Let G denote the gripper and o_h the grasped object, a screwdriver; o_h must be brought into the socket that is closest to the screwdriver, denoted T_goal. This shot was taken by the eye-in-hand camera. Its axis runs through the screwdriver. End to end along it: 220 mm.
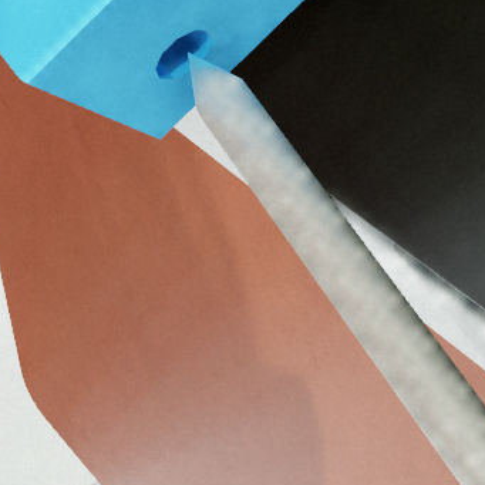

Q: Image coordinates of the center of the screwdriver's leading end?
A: x=187, y=51

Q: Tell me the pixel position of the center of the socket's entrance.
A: x=184, y=54

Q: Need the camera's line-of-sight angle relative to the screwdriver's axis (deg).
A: 53°

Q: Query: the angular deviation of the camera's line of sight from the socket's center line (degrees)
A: 62°

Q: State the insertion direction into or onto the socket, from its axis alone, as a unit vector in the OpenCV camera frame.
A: [-0.62, -0.69, 0.37]

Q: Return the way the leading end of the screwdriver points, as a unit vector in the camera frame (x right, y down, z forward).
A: [-0.54, -0.67, 0.50]

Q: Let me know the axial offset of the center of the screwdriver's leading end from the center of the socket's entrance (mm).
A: 0 mm

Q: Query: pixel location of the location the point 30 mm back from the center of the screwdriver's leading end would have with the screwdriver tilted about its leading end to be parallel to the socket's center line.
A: x=406, y=313

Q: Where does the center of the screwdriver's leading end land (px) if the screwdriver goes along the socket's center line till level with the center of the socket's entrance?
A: x=187, y=51

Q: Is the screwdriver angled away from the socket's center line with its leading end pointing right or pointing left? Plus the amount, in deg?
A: right, 3°

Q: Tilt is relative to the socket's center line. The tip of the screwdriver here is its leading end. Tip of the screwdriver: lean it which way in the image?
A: Left

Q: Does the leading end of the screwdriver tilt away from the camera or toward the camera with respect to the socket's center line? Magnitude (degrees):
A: away, 8°

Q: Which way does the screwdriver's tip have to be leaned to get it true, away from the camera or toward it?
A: Toward

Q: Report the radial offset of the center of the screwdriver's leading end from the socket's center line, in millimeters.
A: 0 mm
